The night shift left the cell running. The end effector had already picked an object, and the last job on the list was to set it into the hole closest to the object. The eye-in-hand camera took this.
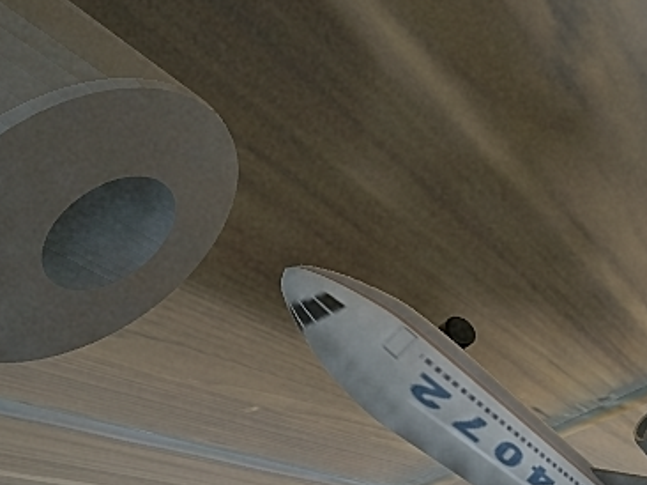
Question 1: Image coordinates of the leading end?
[285, 268]
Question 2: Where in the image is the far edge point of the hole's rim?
[155, 253]
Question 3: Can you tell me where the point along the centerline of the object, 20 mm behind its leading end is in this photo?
[421, 378]
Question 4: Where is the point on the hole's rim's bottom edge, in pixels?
[65, 288]
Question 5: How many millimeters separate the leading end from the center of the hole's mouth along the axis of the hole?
14 mm
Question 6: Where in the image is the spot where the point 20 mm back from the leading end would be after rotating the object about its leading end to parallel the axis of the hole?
[436, 363]
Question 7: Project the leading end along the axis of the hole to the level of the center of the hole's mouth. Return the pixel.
[139, 177]
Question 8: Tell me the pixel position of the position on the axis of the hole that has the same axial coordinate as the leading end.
[259, 315]
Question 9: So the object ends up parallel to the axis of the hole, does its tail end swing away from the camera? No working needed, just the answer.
no
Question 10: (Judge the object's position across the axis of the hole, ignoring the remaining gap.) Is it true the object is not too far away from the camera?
Yes
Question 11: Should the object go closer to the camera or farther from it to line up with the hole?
Farther
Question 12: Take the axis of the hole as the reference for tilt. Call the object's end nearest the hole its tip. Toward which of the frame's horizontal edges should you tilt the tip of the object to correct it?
Toward the bottom edge
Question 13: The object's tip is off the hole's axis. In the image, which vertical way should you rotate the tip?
Down
